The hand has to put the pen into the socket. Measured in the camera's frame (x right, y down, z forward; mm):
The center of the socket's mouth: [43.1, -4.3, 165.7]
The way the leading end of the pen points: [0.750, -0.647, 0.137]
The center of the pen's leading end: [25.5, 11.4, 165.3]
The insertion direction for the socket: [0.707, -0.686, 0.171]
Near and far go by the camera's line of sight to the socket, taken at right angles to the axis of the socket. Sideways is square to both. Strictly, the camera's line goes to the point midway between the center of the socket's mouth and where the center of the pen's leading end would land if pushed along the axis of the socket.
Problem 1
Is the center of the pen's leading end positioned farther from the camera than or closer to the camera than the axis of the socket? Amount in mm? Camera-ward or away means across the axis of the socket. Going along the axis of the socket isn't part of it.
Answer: farther, 3 mm
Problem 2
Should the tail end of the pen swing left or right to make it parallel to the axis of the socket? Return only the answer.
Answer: right
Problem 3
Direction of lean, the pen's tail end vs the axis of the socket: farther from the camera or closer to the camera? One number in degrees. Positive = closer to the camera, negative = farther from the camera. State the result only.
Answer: -1.4
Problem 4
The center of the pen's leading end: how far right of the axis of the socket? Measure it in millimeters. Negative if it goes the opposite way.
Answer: -2
